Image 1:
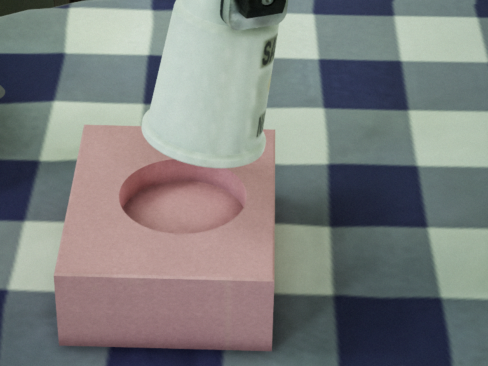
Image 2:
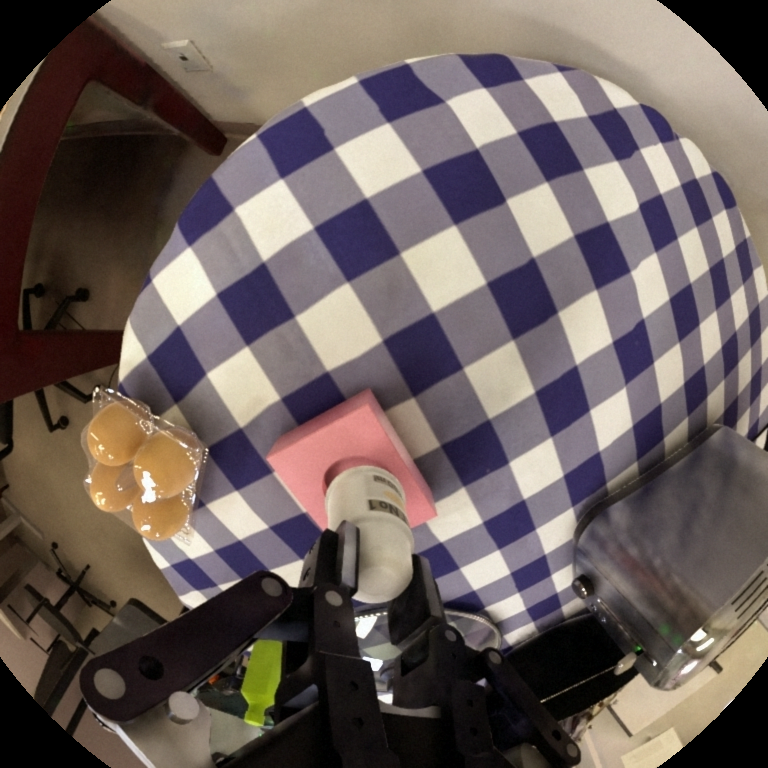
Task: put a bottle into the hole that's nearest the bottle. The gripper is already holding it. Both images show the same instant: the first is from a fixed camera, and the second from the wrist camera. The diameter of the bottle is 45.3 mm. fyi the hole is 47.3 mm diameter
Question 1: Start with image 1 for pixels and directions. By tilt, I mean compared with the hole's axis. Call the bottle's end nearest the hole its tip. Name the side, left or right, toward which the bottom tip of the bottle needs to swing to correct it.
right
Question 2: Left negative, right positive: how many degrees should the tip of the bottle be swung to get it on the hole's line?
10°
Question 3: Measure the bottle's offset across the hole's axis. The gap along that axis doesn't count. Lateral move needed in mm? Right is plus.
-7.4 mm
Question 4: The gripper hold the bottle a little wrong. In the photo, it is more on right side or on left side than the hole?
Right side
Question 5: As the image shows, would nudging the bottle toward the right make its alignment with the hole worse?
Yes
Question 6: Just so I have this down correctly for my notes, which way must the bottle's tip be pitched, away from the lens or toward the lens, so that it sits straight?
Away
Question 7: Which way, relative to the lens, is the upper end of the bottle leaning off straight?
Away from the lens
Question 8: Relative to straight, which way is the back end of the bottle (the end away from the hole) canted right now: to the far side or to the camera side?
Far side
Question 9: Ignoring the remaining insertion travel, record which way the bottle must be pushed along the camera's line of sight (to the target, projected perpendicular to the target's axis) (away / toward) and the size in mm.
Toward, 2.3 mm
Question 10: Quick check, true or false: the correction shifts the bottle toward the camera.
True
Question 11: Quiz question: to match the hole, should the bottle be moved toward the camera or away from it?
Toward it
